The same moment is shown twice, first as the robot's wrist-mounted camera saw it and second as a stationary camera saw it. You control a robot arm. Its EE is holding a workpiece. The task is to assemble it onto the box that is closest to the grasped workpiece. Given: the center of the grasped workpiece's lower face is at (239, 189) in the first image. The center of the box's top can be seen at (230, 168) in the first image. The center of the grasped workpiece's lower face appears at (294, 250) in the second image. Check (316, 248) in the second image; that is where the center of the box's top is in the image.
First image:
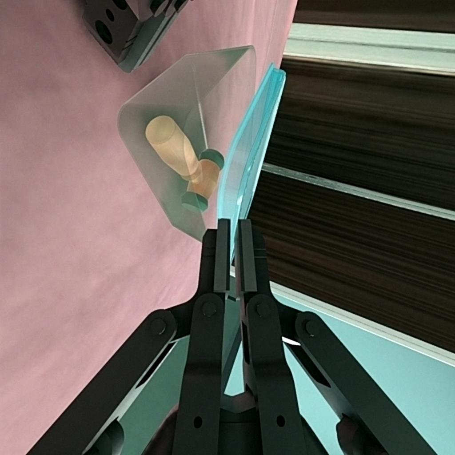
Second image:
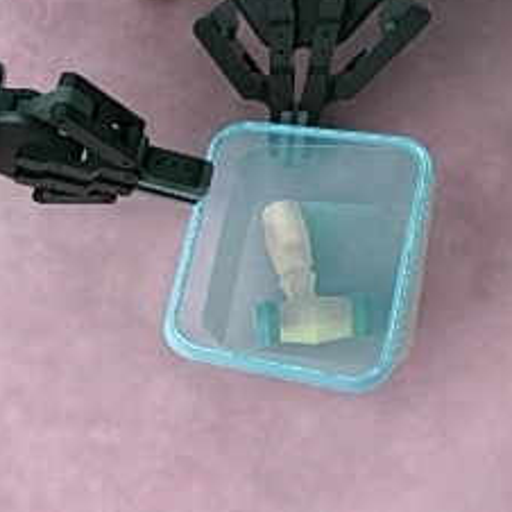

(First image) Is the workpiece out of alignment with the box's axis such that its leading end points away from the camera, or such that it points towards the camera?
Towards
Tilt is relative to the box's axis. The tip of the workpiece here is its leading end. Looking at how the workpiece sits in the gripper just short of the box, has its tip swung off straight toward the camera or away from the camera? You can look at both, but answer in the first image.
Its tip has swung 8° toward the camera.
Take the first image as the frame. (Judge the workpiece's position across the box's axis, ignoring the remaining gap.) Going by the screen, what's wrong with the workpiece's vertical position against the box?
It's low
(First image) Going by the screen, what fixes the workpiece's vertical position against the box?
Bring it higher
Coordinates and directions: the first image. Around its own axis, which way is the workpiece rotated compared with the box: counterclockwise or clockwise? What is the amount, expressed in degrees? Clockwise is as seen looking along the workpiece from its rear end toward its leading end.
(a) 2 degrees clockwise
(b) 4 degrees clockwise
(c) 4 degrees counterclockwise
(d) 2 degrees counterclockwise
a
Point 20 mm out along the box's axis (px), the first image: (253, 174)
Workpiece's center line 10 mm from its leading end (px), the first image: (251, 192)
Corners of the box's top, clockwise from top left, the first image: (257, 35), (248, 181), (212, 254), (171, 127)
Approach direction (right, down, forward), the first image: [-0.92, -0.31, 0.25]
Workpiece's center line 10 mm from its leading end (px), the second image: (296, 244)
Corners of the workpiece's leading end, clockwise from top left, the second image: (215, 121), (438, 144), (385, 400), (156, 351)
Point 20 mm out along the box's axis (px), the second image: (318, 230)
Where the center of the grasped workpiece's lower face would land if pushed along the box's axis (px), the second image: (293, 260)
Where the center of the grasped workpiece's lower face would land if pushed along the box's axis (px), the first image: (226, 185)
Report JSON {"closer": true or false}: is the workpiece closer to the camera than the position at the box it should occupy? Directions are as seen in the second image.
{"closer": true}
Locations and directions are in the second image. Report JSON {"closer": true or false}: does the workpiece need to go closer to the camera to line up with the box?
{"closer": false}
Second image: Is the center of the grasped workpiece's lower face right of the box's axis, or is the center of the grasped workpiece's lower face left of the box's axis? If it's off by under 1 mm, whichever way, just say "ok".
Left
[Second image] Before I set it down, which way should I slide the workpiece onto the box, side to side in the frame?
Right
